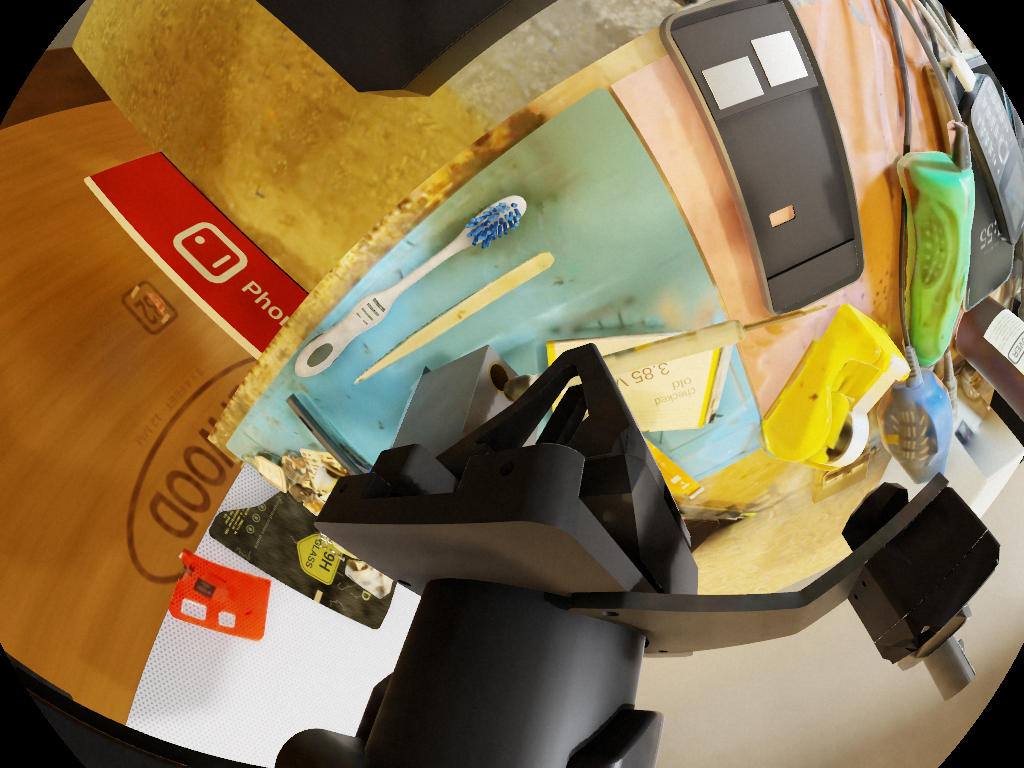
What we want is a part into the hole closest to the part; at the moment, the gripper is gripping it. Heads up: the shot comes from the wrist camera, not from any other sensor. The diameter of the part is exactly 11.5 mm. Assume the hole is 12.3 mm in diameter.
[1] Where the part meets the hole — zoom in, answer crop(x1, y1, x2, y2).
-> crop(460, 350, 560, 450)
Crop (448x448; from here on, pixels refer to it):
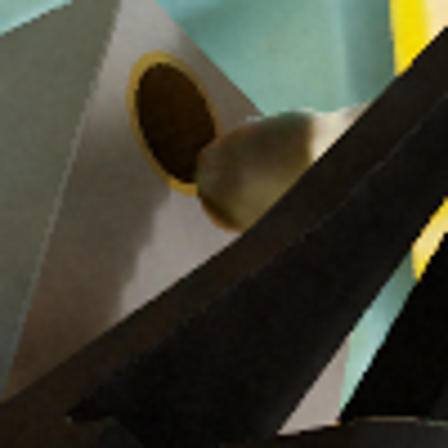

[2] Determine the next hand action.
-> Tilt the part's back end 4° toward the top of the picture, pivoting on its leading end. Move the part 8 mm toward the top of the picture and 2 mm to the near side. Then guide it straight in.
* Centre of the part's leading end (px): (223, 188)
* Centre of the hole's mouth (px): (177, 123)
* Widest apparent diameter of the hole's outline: 126 px
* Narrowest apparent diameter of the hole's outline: 71 px
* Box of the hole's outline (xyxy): [135, 63, 217, 183]
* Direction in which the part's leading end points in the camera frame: [-0.80, 0.22, 0.56]
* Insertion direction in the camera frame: [-0.78, 0.29, 0.55]
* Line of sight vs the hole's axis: 55°
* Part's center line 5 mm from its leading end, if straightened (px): (263, 173)
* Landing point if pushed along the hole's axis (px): (217, 190)
